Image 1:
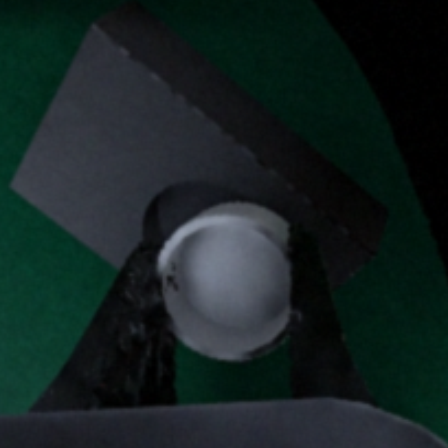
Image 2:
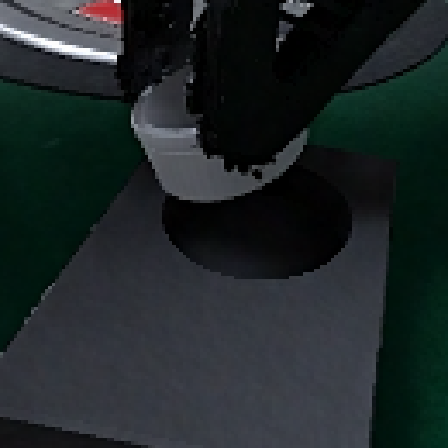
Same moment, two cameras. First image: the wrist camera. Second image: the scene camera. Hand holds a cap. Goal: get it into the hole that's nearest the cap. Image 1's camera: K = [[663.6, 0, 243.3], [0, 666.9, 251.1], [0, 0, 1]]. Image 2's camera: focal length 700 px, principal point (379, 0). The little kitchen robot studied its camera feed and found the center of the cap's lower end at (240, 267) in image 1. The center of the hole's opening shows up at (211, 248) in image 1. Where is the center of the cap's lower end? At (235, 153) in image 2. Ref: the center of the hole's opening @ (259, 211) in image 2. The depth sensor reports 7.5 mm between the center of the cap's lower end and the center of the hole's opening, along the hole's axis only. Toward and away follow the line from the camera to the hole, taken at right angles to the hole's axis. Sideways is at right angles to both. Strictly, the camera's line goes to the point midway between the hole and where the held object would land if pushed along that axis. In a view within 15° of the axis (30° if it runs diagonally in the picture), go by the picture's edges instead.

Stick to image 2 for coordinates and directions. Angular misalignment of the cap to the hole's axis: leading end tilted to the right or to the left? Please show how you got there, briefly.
Leading end at (235, 153)
10 mm back along its center line: (220, 111)
If it were straight, that would be at (240, 108)
The difference has a component of 19.8 px to the left
At about 5.27 px/mm, that's 19.8 / 5.27 = 3.8 mm
Its rear end leans asin(3.8 / 10) = 22° that way, so its leading end points to the right
Answer: Right
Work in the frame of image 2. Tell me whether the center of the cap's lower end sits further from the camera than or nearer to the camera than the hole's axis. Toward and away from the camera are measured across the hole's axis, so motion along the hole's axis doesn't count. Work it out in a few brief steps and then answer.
Image 2: leading end at (235, 153), hole at (259, 211)
Image 1: leading end at (240, 267), hole at (211, 248)
Let g be the gap along the axis, d the offset away from image 2's camera, and s the offset to the right in image 2
s ≈ -5.9 mm
In image 2 it looks 10.7 mm out along the axis: 0.79 g + 0.61 d + 0.02 s = 10.7
In image 1 it looks 7.7 mm across the axis (right is positive): 1.0 d + 0.05 s = 7.7
Solving: g = 7.5 mm, d = 8.0 mm
Answer: Further
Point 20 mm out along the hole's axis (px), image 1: (178, 301)
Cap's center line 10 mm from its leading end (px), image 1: (232, 281)
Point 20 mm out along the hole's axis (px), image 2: (271, 121)
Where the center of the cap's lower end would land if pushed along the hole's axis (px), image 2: (232, 184)
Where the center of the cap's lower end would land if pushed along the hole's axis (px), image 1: (251, 249)
